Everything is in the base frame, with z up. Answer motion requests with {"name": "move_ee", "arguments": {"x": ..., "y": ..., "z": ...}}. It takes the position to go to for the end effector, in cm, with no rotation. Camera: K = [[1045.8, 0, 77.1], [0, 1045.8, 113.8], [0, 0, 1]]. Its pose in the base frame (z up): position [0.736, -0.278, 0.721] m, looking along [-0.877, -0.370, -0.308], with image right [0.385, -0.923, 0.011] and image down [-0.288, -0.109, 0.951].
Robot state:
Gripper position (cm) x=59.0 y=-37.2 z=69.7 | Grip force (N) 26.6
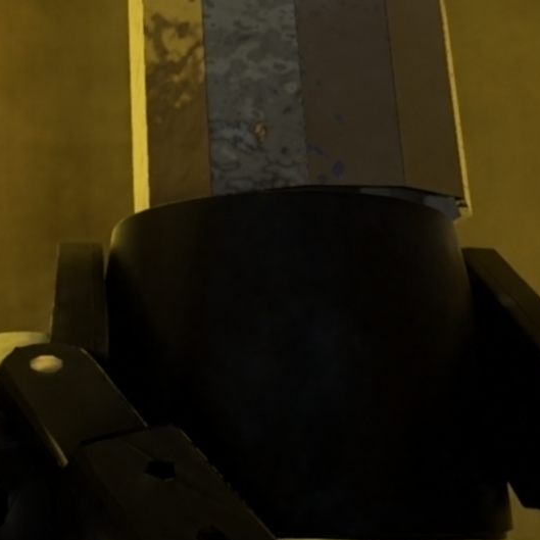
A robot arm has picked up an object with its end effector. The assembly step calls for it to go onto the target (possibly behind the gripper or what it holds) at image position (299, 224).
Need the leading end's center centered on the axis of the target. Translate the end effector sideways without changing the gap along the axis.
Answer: {"name": "move_ee", "arguments": {"x": 59.2, "y": -37.5, "z": 69.7}}
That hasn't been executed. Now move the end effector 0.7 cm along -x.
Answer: {"name": "move_ee", "arguments": {"x": 58.3, "y": -37.2, "z": 69.7}}
